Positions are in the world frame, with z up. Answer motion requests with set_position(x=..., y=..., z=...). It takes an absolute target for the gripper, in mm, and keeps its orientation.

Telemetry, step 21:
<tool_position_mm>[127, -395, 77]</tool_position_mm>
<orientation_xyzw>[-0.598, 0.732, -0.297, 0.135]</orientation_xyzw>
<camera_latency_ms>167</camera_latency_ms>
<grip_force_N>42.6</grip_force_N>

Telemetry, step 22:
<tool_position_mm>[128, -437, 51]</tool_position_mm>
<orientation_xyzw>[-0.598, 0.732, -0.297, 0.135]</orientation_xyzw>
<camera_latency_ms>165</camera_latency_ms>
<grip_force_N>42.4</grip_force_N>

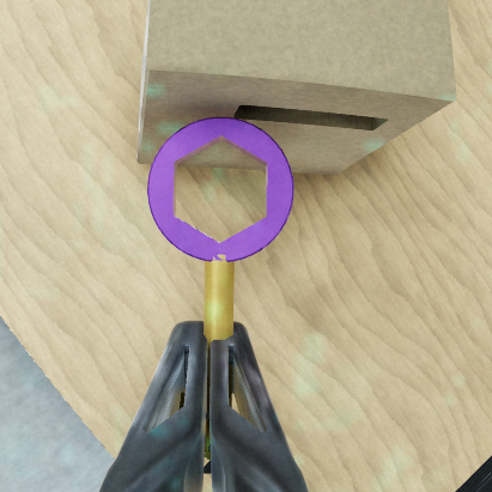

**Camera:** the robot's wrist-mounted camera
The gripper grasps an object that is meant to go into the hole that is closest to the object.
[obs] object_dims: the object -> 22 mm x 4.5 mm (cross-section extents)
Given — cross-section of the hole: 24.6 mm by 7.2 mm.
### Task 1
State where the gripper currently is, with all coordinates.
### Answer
[128, -437, 51]

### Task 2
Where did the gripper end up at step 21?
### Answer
[127, -395, 77]
